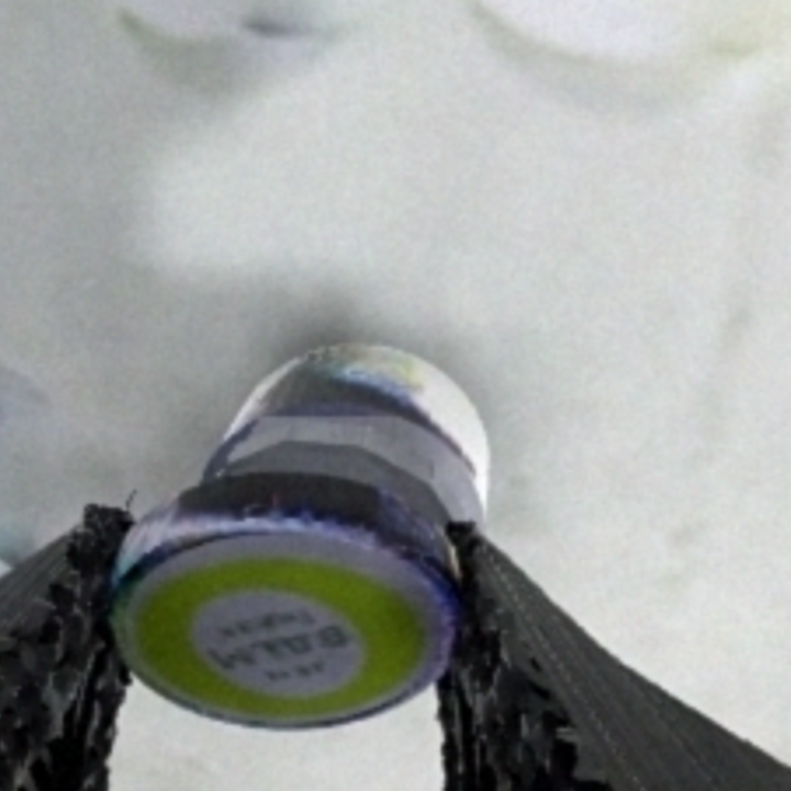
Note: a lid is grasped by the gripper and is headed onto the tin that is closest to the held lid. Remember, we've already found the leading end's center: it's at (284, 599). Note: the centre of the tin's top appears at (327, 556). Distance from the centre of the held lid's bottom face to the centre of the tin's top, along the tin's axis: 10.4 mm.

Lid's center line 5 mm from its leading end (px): (282, 632)
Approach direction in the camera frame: [0.19, -0.30, 0.94]
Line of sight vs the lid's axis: 50°
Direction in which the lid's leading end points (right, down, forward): [0.00, -0.42, 0.91]
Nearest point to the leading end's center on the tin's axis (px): (309, 610)
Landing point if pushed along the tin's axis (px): (304, 546)

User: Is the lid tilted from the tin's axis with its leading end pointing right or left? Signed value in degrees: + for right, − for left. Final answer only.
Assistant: -12

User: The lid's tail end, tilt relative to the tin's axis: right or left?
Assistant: Right

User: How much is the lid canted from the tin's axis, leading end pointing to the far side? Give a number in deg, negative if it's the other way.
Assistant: -4

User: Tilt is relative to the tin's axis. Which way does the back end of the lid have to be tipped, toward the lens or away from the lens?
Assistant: Toward the lens
